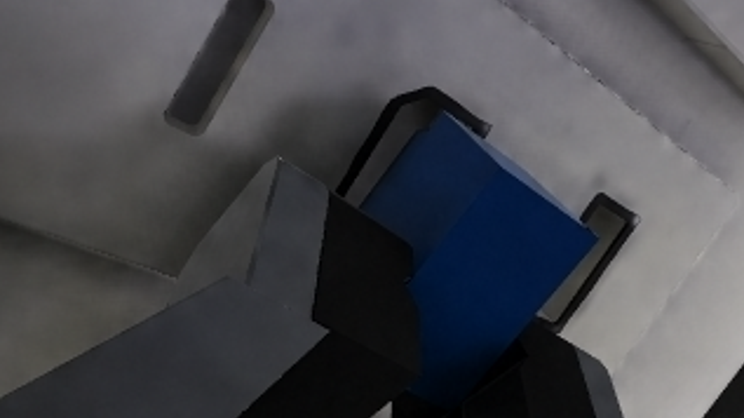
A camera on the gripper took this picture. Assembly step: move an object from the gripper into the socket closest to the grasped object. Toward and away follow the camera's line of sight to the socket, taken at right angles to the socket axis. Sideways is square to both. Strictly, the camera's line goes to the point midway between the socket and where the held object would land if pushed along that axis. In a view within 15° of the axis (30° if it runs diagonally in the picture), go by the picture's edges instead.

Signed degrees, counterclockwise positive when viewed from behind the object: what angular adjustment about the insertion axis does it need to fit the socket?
+3
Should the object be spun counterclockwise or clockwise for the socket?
Counterclockwise
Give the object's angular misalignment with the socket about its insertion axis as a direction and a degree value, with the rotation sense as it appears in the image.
clockwise 3 deg
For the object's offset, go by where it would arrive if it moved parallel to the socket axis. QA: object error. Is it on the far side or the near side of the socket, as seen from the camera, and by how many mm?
Near side, 1.1 mm
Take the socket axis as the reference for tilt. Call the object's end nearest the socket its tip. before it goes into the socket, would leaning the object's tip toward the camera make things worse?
no
